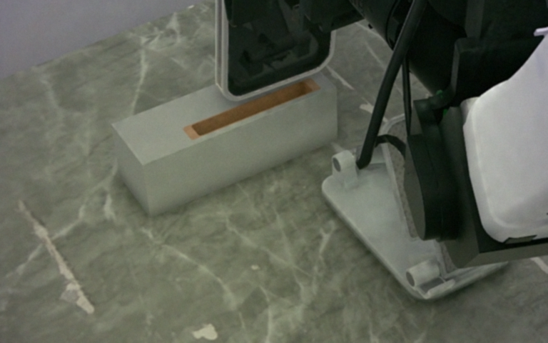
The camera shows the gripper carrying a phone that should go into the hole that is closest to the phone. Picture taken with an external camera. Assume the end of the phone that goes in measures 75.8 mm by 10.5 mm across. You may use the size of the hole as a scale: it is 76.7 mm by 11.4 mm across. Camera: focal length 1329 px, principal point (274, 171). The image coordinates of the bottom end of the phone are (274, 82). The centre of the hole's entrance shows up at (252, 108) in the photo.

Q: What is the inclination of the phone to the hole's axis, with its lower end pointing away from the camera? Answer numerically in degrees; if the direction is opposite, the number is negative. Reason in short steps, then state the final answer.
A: If it were straight, the phone would be seen about 52° from end-on
It's seen about 48° from end-on
Its top leans 52 - 48 = 4° closer to the camera, so its lower end points farther from the camera
Final answer: +4
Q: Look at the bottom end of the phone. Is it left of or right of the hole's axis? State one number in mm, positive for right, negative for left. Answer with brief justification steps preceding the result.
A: Lower end at (274, 82), hole at (252, 108)
Gap along the axis ≈ 7.9 mm
Pushed straight in, it lands at (275, 92)
Its miss has a component of 23.6 px right
Scale that way ≈ 1.68 px/mm
Offset = 23.6 / 1.68 = 14.0 mm
Final answer: +14.0
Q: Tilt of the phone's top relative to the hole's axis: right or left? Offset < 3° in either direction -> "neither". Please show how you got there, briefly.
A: Lower end at (274, 82)
50 mm back along its center line: (277, 16)
If it were straight, that would be at (270, 12)
The difference has a component of 6.7 px right
At about 1.76 px/mm, that's 6.7 / 1.76 = 3.8 mm
Its top leans asin(3.8 / 50) = 4° that way, so its lower end points left
Final answer: right
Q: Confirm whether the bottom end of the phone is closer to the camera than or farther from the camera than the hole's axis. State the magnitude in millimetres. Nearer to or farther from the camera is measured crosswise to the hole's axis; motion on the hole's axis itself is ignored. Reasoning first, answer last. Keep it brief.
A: Lower end at (274, 82), hole at (252, 108)
Gap along the axis ≈ 7.9 mm
Pushed straight in, it lands at (275, 92)
Its miss has a component of 14.1 px farther from the camera
Scale that way ≈ 1.06 px/mm
Offset = 14.1 / 1.06 = 13.3 mm
Final answer: farther, 13.3 mm
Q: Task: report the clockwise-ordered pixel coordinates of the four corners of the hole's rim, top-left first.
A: (190, 125), (303, 81), (313, 91), (199, 136)
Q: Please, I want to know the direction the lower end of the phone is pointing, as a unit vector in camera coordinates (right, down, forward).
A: [-0.04, 0.69, 0.72]
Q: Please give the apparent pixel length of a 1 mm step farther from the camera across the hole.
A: 1.1
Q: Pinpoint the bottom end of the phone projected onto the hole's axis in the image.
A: (251, 97)
